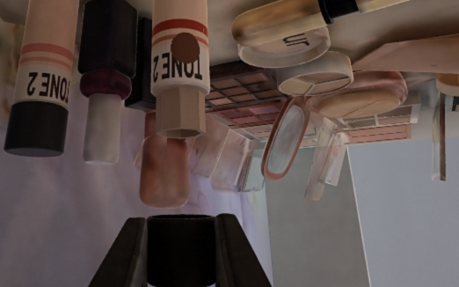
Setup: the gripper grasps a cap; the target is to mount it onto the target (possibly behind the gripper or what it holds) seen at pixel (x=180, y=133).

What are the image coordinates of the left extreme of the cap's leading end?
(145, 216)

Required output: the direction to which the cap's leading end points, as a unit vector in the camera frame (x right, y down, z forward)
[-0.01, -0.96, 0.29]

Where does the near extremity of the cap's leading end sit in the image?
(181, 219)

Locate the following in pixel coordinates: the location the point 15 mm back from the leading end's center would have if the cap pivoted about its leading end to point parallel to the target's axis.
(181, 277)

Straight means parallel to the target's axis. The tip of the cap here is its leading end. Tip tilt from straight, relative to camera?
4.6° toward the camera.

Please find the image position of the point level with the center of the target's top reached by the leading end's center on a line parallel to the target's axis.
(180, 132)

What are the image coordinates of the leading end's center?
(181, 216)

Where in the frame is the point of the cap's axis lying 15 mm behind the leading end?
(181, 276)
